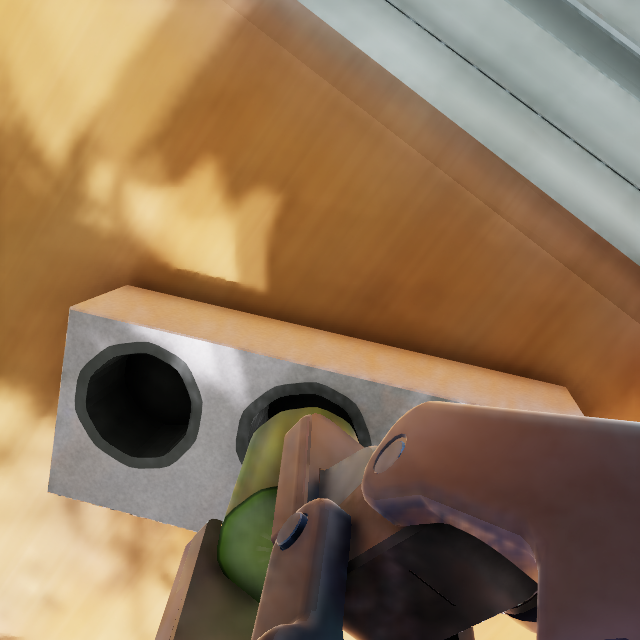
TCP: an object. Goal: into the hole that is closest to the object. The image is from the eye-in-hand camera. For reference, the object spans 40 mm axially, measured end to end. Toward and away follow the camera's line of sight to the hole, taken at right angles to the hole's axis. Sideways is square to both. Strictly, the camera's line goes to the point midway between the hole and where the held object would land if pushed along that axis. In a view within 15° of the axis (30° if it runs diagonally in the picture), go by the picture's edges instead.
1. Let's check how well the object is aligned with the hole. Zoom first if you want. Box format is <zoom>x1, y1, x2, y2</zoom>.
<zoom>150, 300, 410, 560</zoom>
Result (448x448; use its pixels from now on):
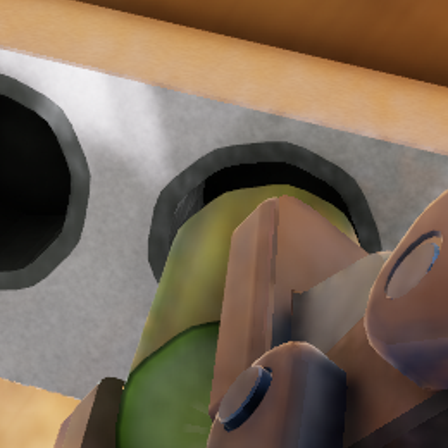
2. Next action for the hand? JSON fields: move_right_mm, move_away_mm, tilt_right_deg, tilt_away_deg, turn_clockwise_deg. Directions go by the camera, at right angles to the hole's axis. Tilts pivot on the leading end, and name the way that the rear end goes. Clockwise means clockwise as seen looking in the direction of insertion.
{"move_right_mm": -1.8, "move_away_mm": 0.7, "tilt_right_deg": -6, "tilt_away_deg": 2, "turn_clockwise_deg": 0}
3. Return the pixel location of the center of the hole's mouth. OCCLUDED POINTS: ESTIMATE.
(264, 253)
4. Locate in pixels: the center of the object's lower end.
(268, 278)
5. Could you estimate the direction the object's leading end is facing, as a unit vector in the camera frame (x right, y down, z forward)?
[0.03, -0.22, 0.98]
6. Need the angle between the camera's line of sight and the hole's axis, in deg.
24.0
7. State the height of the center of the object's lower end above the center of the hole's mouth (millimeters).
9
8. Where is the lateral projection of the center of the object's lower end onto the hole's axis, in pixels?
(254, 278)
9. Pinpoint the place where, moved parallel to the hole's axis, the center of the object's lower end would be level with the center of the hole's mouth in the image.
(278, 254)
